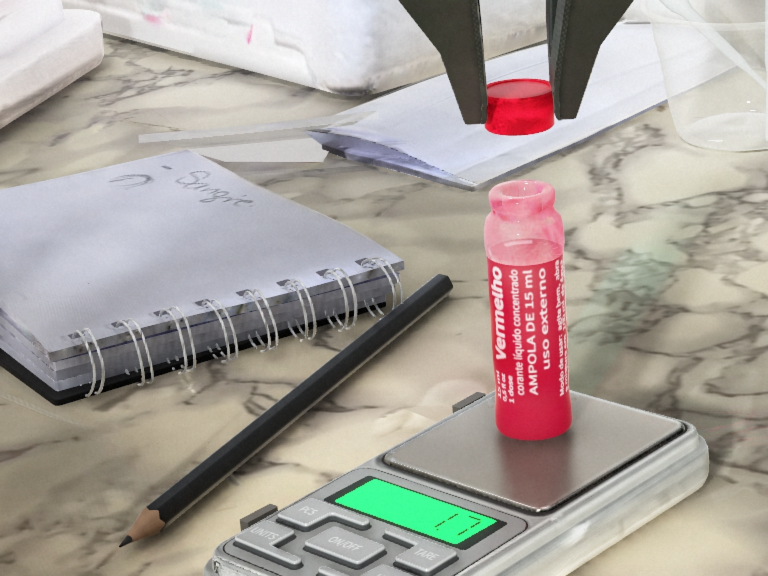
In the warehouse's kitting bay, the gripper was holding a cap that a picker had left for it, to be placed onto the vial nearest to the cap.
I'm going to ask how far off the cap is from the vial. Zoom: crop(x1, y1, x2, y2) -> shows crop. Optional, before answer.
crop(450, 70, 620, 240)
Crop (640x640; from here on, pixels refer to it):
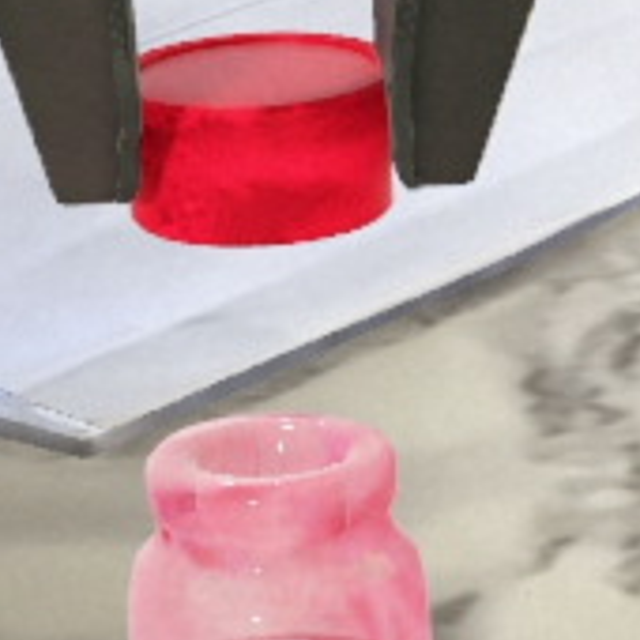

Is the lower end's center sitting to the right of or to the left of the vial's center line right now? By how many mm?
0 mm

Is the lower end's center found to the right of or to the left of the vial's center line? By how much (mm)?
0 mm

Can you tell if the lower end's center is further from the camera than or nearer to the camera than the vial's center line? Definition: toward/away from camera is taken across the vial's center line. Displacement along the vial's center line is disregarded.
Nearer

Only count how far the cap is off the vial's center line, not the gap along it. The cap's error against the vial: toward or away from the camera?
Toward

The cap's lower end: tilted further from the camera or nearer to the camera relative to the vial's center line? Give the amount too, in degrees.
1 degree nearer

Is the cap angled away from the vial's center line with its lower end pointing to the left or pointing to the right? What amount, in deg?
0 degrees
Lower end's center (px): (262,211)
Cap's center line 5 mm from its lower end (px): (257,132)
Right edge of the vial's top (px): (396,442)
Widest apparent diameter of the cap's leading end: 264 px
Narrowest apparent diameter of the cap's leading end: 72 px
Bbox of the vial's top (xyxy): [144, 408, 395, 490]
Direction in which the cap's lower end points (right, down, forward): [0.07, 0.94, 0.34]
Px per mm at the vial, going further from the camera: 5.2
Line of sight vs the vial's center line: 71 degrees
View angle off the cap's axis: 74 degrees
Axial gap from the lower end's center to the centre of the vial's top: 17 mm
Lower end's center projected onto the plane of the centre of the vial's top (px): (276,475)
